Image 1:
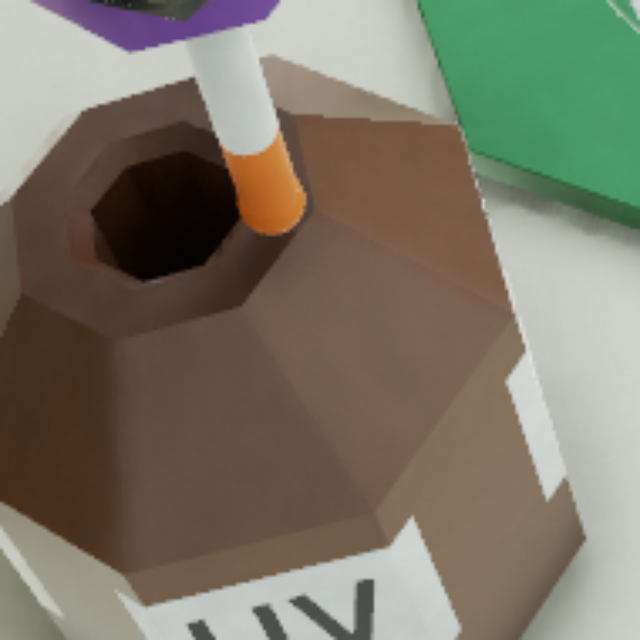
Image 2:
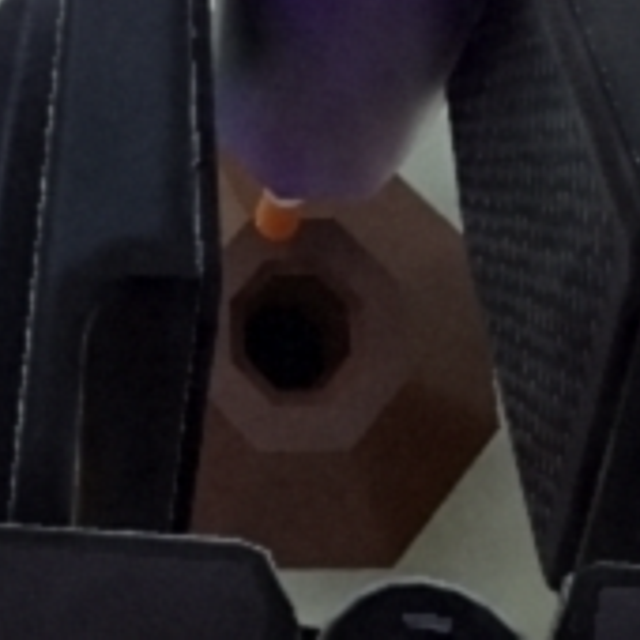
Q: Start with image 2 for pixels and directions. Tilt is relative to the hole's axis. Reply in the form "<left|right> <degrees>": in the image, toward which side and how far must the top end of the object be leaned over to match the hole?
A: left 3

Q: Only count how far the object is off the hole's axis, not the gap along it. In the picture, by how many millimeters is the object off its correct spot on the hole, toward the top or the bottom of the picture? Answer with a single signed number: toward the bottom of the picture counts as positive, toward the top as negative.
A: -10.2 mm

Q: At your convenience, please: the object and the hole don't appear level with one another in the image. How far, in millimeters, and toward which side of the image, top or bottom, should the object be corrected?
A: Toward the bottom, 10.2 mm

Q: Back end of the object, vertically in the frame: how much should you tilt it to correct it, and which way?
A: 9°, down

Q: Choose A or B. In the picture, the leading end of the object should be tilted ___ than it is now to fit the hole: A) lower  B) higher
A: B

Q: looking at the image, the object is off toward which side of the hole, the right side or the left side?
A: the left side
